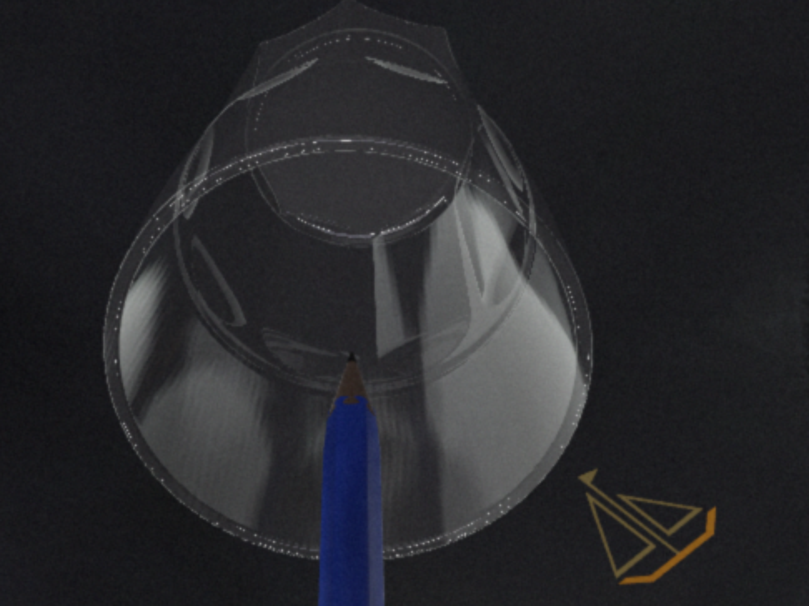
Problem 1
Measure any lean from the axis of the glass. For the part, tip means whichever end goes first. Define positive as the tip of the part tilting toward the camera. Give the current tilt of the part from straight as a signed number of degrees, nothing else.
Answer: 6

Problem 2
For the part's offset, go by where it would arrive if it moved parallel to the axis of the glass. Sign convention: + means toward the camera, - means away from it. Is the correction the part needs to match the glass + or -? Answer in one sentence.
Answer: The correction is -.

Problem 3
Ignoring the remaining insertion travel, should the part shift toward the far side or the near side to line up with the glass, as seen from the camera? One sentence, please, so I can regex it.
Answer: It should shift toward the far side.

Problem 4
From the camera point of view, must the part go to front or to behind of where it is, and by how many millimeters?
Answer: To behind, 6 mm
